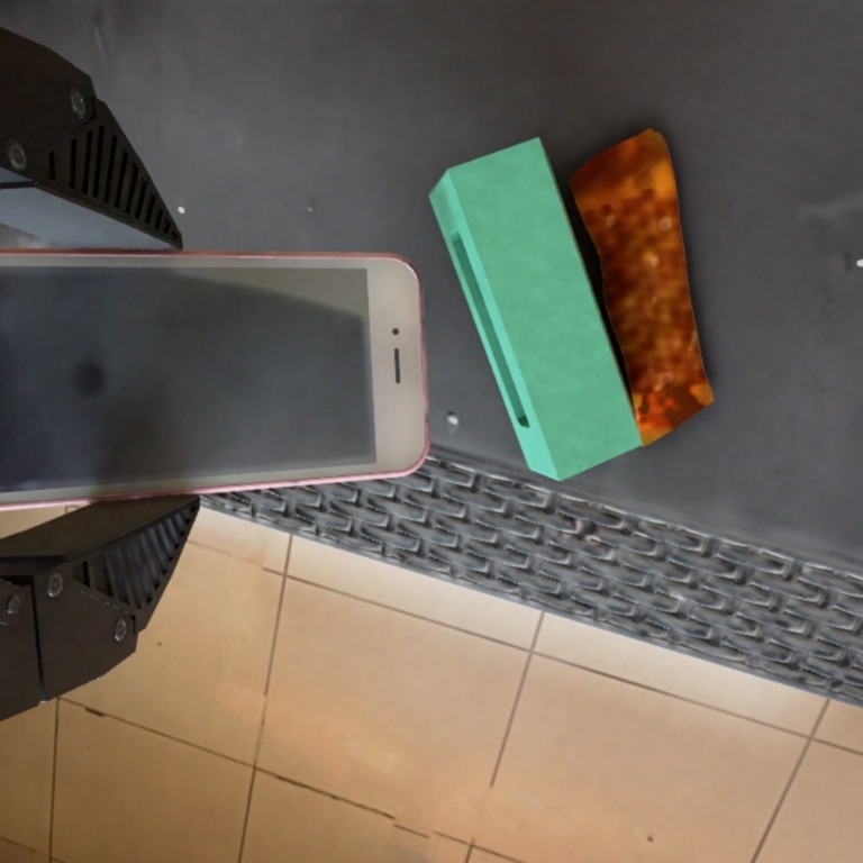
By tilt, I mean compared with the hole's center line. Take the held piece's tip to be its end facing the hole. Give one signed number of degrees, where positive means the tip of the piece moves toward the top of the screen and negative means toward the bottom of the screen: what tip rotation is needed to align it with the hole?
19
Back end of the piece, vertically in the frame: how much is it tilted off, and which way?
19°, up
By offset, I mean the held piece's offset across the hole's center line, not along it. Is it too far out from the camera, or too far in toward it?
Too far in toward the camera, 6.8 mm.
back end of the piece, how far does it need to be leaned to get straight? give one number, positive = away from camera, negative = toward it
+7°
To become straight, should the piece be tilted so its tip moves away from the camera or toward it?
It should be tilted so its tip moves toward the camera.
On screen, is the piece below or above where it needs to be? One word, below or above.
below
